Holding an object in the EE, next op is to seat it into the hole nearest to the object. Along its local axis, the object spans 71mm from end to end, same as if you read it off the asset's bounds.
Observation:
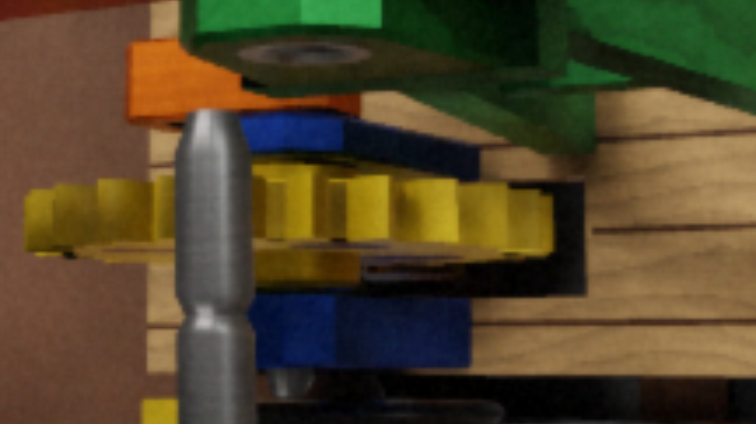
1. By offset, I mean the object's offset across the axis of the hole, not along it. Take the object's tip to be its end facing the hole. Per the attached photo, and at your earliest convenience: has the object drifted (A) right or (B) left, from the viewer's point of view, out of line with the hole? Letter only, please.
B
